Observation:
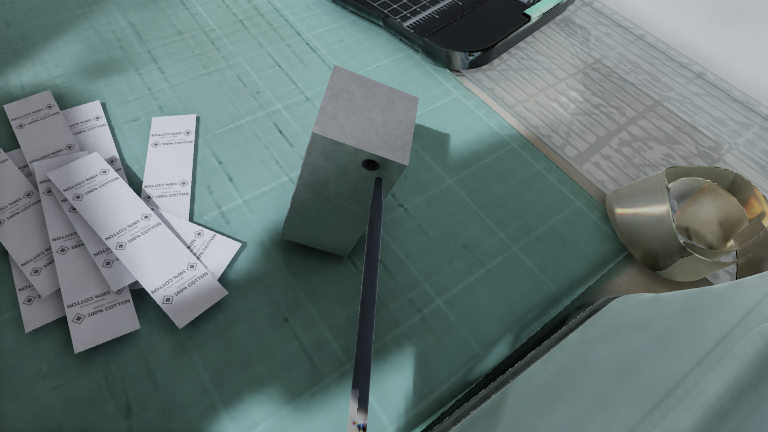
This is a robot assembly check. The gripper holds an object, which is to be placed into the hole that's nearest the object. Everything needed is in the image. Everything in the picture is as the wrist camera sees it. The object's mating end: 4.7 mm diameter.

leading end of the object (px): (378, 178)
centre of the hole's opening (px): (370, 165)
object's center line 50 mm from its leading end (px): (366, 322)
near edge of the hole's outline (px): (371, 159)
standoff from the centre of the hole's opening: 2.6 mm
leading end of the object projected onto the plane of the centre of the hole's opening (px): (379, 173)
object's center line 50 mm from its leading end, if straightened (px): (350, 318)
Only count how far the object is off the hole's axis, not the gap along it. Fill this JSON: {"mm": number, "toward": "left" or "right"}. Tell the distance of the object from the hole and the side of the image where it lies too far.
{"mm": 3.7, "toward": "right"}
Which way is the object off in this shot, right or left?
It's off to the right.
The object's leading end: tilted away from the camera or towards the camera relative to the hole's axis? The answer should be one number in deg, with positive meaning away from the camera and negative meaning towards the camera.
-1
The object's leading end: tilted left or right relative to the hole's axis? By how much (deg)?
left, 5°
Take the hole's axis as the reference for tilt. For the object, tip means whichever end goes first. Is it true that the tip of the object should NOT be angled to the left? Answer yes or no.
yes
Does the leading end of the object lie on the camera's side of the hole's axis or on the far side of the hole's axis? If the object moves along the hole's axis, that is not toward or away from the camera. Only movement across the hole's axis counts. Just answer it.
far side
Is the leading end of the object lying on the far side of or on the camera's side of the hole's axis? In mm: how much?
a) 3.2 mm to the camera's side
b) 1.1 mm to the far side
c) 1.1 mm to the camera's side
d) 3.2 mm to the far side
d
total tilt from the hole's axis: 6°
